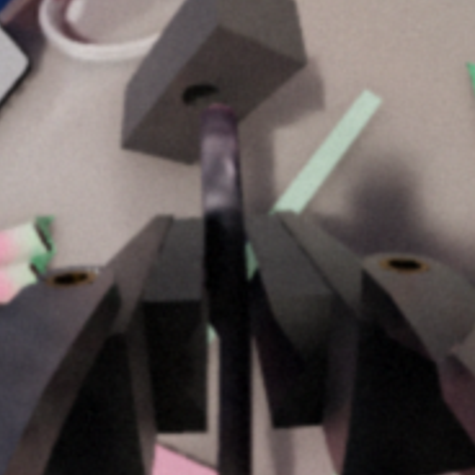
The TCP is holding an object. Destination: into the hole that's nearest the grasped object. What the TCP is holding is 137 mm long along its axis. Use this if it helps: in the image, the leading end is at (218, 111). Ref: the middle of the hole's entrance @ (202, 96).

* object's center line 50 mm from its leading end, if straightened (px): (222, 274)

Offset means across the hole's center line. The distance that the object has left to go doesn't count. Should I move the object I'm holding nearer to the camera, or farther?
I should move it farther.

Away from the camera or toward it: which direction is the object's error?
Toward the camera.
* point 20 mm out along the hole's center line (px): (202, 150)
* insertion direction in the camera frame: [-0.02, -0.96, 0.29]

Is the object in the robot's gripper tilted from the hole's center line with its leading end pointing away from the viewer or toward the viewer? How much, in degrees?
away, 1°
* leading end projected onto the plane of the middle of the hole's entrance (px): (217, 91)
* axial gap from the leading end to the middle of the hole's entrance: 8.1 mm
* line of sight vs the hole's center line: 52°
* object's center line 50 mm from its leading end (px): (224, 273)
